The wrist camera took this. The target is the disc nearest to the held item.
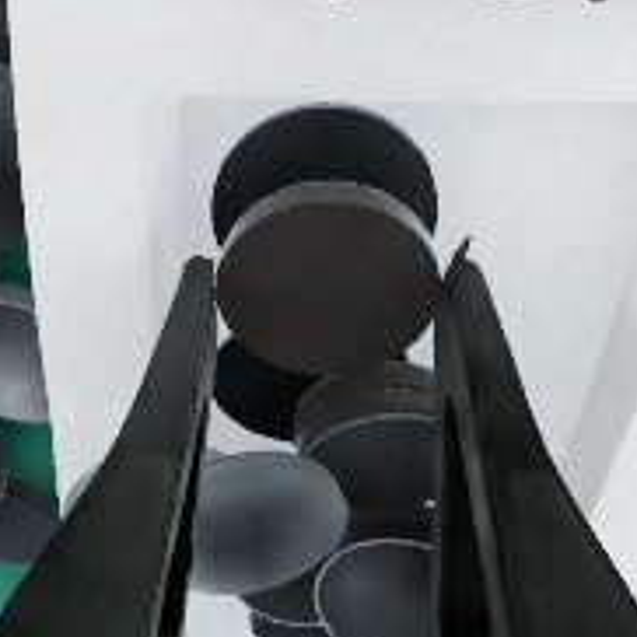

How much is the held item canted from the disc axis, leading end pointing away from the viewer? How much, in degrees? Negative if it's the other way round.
0
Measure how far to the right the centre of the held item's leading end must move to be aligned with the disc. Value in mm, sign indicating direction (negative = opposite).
0.0
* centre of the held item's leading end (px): (328, 270)
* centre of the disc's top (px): (326, 216)
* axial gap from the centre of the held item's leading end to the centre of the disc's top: 15.7 mm
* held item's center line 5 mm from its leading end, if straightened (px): (328, 289)
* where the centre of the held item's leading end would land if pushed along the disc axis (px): (326, 217)
